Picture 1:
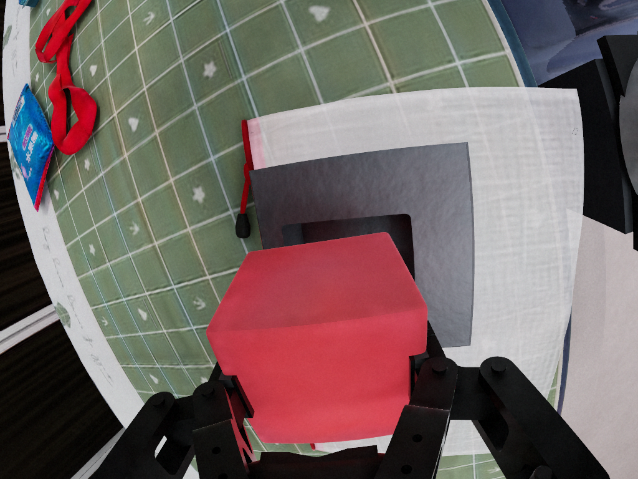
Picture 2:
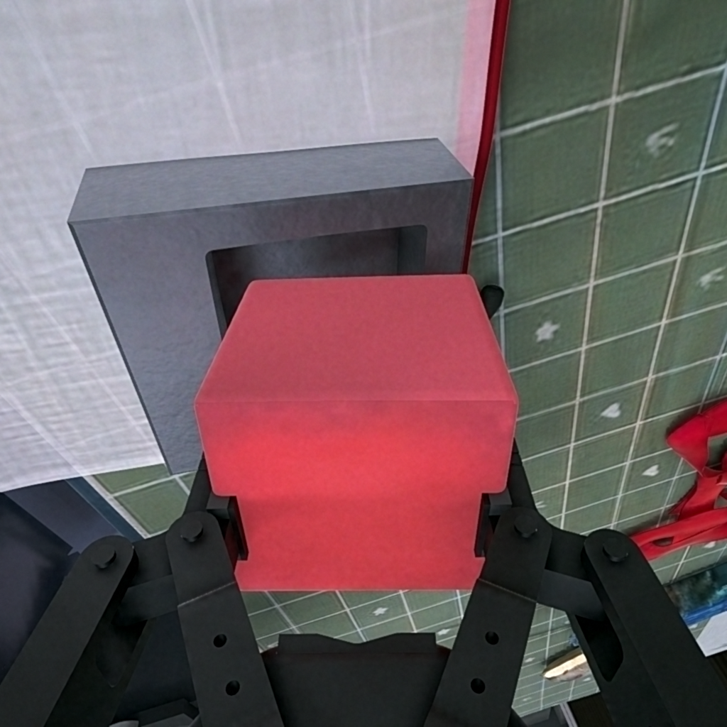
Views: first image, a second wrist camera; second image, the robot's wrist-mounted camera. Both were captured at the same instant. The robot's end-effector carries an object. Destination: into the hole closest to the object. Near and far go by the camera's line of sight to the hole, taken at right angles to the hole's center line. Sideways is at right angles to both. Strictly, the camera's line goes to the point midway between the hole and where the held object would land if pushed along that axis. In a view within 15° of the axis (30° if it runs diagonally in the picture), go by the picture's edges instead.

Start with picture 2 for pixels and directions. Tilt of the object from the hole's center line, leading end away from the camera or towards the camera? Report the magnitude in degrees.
11° away
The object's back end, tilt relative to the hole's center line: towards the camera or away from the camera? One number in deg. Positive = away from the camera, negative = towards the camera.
-11
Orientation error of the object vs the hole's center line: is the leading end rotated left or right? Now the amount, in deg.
11° right
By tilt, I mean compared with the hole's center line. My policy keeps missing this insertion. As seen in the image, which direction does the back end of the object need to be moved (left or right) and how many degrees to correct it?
Right, 11 degrees
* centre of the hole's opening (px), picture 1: (350,280)
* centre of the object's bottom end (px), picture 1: (326,299)
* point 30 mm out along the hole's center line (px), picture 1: (340,302)
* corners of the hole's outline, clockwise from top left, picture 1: (280,225), (410,212), (416,331), (300,332)
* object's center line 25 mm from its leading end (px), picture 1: (326,328)
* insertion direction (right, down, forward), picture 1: [0.26, -0.27, 0.93]
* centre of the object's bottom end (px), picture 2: (360,364)
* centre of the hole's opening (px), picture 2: (324,324)
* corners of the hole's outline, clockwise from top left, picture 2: (200,250), (428,222), (415,379), (237,408)
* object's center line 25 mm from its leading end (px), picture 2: (360,409)
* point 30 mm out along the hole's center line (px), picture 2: (339,376)
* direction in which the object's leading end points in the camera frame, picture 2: [0.00, -0.56, 0.83]
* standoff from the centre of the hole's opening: 26 mm
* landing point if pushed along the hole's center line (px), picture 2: (345,320)
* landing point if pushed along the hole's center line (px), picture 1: (336,281)
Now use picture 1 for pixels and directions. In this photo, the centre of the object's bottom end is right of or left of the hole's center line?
left
